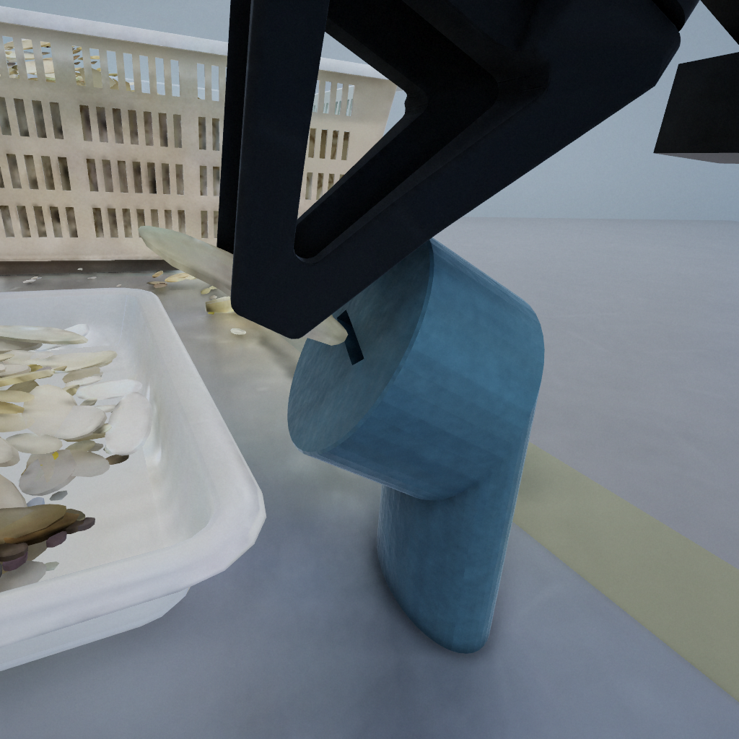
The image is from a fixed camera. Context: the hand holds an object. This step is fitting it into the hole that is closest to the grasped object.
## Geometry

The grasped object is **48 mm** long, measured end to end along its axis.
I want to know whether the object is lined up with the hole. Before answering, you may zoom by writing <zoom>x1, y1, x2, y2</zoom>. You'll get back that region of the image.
<zoom>20, 110, 420, 510</zoom>
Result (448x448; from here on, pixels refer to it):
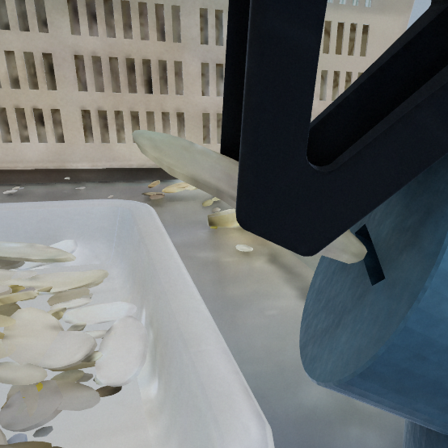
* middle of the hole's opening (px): (368, 253)
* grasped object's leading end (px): (363, 250)
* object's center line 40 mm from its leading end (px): (179, 158)
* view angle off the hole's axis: 68 deg
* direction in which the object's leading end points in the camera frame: [0.78, 0.37, 0.51]
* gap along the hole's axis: 1 mm
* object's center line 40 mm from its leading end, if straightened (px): (179, 153)
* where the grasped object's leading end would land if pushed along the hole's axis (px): (368, 253)
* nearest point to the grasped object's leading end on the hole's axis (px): (363, 250)
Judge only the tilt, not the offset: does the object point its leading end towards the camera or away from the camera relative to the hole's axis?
away
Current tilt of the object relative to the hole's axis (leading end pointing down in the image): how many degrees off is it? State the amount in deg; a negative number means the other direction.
-1
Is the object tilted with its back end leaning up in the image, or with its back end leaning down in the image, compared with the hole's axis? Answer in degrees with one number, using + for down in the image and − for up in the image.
1
